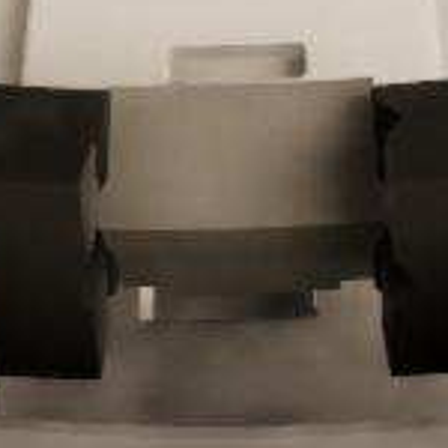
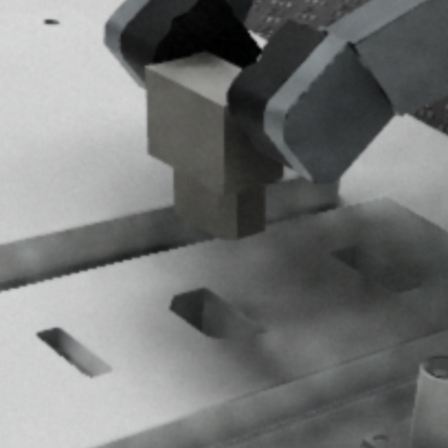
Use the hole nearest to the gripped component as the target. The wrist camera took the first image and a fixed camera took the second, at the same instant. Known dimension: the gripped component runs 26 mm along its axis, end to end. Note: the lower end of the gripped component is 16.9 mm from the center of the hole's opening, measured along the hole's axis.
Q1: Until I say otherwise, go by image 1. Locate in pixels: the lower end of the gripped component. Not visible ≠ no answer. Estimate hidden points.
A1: (248, 254)
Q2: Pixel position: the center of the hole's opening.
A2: (227, 277)
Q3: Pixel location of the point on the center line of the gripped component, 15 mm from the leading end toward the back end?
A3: (244, 202)
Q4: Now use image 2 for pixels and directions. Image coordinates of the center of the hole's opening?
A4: (213, 315)
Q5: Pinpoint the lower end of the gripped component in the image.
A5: (216, 219)
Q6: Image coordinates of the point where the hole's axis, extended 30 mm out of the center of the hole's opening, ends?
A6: (225, 156)
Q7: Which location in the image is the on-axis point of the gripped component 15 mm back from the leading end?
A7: (215, 138)
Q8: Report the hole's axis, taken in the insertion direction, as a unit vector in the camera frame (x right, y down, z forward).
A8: [-0.16, 0.88, 0.45]
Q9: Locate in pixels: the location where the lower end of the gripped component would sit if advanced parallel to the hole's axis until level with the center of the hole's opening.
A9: (209, 306)
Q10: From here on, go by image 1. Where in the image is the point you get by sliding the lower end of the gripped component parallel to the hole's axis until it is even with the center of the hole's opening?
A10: (256, 288)
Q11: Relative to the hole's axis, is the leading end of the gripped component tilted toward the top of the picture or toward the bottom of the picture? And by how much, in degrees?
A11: 4.2 degrees down
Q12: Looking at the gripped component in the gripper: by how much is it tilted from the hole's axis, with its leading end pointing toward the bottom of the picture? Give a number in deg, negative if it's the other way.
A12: +4.2
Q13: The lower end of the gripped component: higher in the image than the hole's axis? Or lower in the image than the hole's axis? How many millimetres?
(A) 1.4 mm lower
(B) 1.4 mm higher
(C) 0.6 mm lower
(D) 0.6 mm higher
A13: A
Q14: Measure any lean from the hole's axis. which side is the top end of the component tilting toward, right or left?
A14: right
